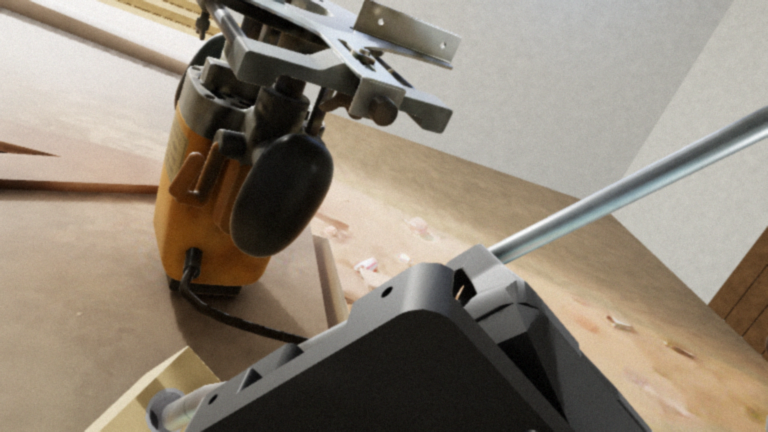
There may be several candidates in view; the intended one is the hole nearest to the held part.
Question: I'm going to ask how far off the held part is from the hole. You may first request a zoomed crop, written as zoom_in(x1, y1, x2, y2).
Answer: zoom_in(120, 332, 220, 432)
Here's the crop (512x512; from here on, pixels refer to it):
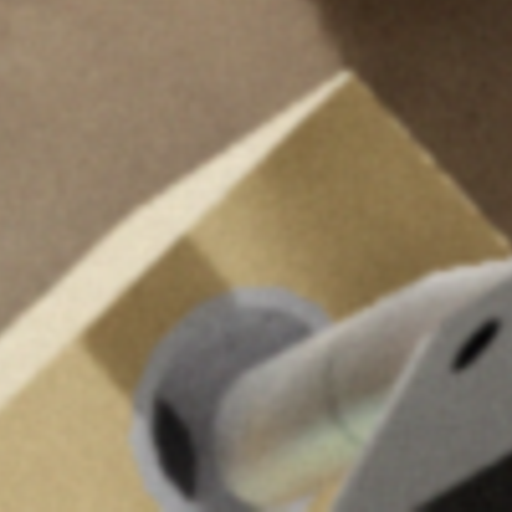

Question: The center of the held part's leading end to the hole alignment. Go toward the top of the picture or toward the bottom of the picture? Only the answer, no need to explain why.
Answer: Up

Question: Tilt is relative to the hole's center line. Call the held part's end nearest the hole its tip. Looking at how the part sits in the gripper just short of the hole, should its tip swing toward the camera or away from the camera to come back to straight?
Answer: Its tip should swing 7° away from the camera.

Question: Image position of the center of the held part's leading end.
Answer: (275, 433)

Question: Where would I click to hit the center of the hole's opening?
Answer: (247, 408)

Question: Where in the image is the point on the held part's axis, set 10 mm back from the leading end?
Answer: (331, 404)

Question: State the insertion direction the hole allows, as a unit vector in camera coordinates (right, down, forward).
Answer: [-0.66, 0.44, 0.61]

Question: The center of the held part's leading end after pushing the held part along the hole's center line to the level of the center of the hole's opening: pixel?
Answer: (260, 442)
